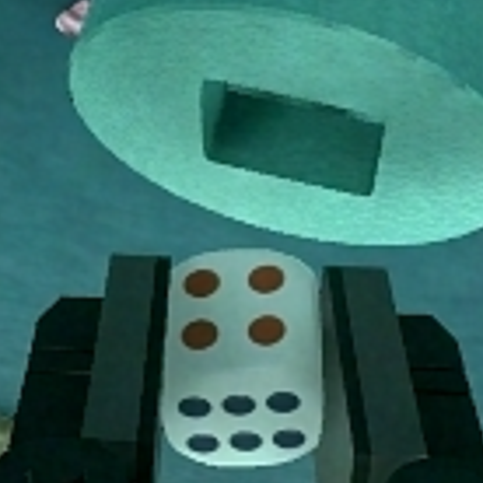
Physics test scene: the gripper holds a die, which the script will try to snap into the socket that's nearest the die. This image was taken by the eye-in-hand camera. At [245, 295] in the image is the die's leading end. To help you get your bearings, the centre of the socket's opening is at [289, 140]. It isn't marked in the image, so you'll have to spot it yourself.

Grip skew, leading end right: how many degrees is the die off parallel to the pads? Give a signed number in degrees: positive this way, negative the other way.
1
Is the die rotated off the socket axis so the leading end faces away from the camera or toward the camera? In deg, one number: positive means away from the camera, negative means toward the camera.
20
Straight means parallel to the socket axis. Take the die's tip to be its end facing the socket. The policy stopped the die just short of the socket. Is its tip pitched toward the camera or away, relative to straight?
Its tip is pitched away from the camera.
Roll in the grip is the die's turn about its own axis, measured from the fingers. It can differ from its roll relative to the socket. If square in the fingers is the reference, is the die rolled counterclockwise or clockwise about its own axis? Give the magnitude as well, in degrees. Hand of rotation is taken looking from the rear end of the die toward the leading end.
Counterclockwise, 10 deg
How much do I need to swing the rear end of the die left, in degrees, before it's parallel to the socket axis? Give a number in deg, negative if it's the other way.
10
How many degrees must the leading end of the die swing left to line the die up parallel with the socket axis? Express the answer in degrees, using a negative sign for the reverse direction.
-10
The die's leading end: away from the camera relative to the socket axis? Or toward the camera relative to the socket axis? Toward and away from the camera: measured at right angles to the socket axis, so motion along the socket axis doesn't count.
Toward
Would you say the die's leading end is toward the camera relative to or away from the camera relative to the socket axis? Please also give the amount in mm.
Toward, 2.3 mm
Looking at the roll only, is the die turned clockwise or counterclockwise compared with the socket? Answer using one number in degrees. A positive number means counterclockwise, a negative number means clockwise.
9
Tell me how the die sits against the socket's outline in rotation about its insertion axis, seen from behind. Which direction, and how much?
Counterclockwise, 9 degrees
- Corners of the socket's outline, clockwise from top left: [199, 76], [387, 117], [372, 199], [202, 160]
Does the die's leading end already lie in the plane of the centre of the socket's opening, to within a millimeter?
No
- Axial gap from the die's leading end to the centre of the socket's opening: 22.0 mm
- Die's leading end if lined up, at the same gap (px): [246, 302]
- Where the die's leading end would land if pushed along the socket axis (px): [289, 131]
